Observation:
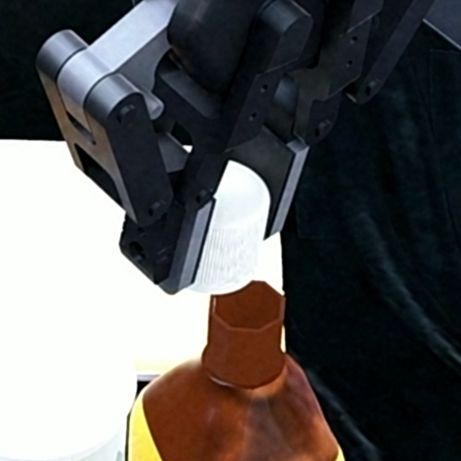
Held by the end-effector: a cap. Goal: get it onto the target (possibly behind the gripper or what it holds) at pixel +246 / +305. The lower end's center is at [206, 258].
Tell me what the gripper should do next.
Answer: Tilt the cap's top 5° left, pivoting on its lower end. Shift the cap 12 mm right and 3 mm away from the camera. Then push it straight on.
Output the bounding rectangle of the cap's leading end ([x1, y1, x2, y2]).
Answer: [155, 222, 257, 294]
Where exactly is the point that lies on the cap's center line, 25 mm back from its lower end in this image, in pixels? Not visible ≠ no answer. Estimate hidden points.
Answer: [217, 191]
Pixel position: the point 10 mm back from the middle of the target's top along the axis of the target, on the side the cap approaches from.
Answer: [248, 280]
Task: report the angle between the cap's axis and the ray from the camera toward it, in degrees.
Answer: 47°
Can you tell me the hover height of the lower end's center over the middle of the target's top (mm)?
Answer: 20 mm
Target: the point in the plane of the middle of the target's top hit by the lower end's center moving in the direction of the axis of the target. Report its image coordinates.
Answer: [204, 309]
